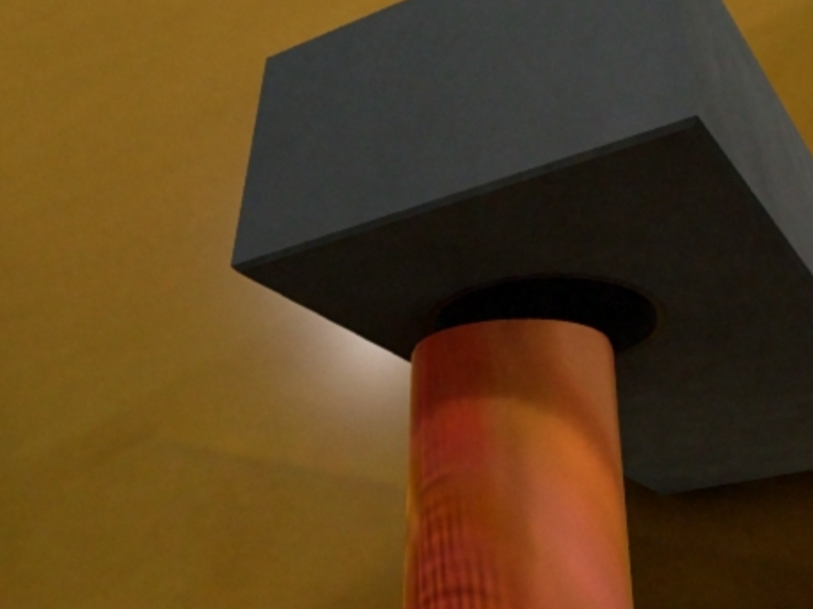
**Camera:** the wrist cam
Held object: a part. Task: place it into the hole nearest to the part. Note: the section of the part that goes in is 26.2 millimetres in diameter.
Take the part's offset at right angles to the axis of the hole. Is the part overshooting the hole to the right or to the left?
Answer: left
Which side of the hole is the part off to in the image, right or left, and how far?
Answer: Left, 4.5 mm
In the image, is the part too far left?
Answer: Yes
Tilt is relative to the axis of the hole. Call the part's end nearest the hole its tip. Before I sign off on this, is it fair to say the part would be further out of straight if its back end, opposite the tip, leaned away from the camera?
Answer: Yes
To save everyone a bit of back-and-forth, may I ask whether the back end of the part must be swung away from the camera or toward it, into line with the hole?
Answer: Toward
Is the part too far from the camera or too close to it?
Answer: Too far from the camera, by 2.7 mm.
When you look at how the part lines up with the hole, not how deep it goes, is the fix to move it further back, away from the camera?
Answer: No
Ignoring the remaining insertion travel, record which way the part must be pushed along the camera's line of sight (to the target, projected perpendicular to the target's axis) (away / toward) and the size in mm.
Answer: Toward, 2.7 mm
